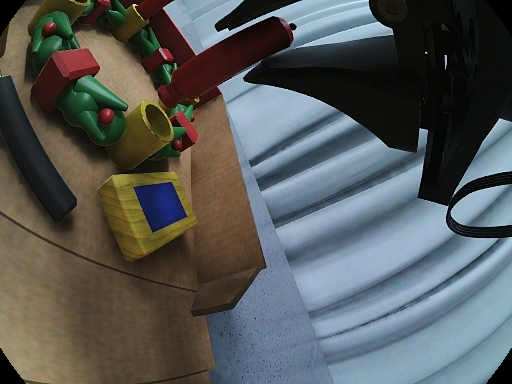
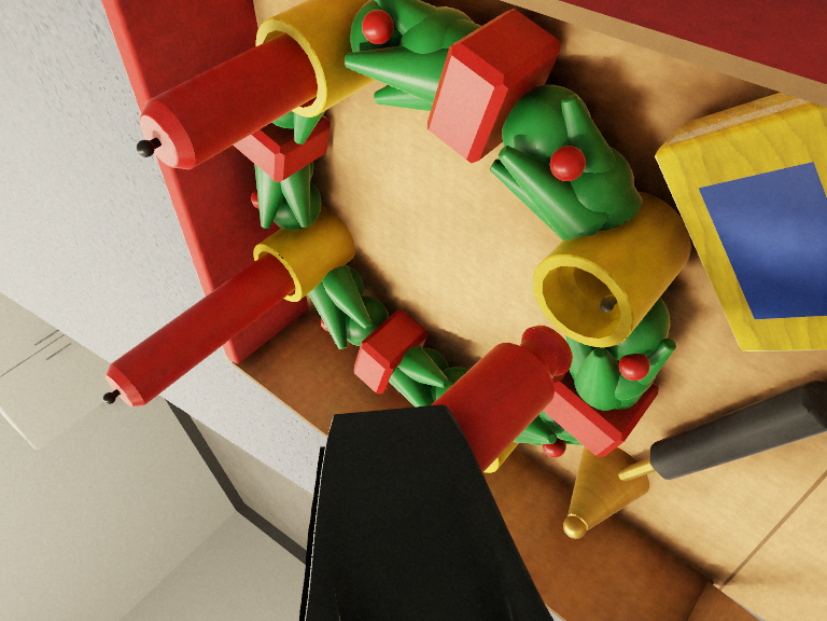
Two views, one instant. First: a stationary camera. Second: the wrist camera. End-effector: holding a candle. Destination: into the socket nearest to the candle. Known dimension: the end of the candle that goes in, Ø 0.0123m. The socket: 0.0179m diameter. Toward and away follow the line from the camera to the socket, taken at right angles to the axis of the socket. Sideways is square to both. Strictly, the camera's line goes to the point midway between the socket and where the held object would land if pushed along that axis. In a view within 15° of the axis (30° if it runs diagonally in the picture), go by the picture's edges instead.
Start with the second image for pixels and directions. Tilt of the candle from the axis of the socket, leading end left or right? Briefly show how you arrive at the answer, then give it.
Leading end at [551, 346]
20 mm back along its center line: [491, 404]
If it were straight, that would be at [497, 407]
The difference has a component of 6.0 px left
At about 5.13 px/mm, that's 6.0 / 5.13 = 1.2 mm
Its rear end leans asin(1.2 / 20) = 3° that way, so its leading end points right
=> right
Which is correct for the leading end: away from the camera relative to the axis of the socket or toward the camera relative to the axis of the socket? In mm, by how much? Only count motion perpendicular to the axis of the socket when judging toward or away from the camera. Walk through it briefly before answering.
The second image: leading end at [551, 346], socket at [580, 303]
The first image: leading end at [164, 99], socket at [158, 120]
Let g be the gap along the axis, d the offset away from the second image's camera, and s the offset to the right in the second image
s ≈ 1.4 mm
In the second image it looks 10.8 mm out along the axis: 0.76 g + 0.66 d = 10.8
In the first image it looks -6.2 mm across the axis (down is positive): -1.0 d + 0.02 s = -6.2
Solving: g = 8.8 mm, d = 6.2 mm
=> away, 6.2 mm
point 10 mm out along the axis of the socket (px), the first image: [175, 108]
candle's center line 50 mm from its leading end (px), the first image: [263, 39]
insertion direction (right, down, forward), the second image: [0.64, -0.58, 0.51]
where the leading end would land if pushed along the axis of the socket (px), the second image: [572, 321]
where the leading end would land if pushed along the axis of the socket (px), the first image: [150, 110]
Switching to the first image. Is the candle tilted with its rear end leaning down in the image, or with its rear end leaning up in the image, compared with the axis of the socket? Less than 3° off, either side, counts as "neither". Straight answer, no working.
neither
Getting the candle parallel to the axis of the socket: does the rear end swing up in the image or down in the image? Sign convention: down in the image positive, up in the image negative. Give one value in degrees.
+2
